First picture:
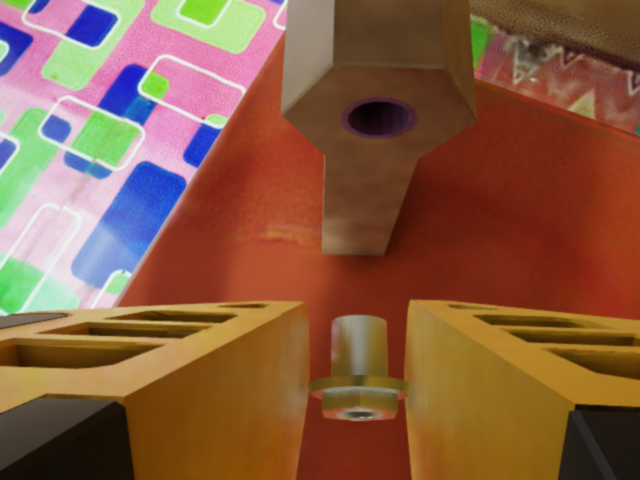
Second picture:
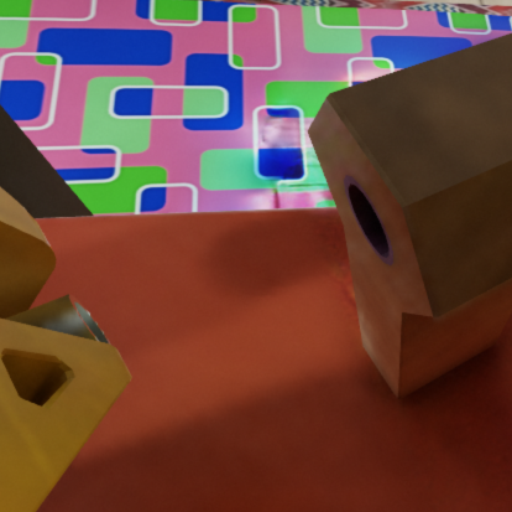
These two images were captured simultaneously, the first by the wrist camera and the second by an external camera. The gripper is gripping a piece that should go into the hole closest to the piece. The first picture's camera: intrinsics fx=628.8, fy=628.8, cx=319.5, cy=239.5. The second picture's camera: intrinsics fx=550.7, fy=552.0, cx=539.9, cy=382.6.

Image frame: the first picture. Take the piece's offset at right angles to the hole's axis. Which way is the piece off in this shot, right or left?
It's off to the left.
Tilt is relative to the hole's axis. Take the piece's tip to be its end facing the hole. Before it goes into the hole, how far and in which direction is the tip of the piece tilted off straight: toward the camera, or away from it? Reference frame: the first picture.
2.2° away from the camera
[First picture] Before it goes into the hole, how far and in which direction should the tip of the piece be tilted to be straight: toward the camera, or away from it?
2.2° toward the camera
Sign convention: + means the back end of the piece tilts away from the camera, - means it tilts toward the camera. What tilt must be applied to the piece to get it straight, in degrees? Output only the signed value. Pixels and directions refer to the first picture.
+2.2
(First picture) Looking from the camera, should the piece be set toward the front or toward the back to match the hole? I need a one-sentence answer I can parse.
It should be set toward the front.
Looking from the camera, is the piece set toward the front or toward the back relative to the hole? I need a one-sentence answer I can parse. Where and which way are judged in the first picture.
It is set toward the back.
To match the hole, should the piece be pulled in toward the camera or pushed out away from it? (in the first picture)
Pulled in
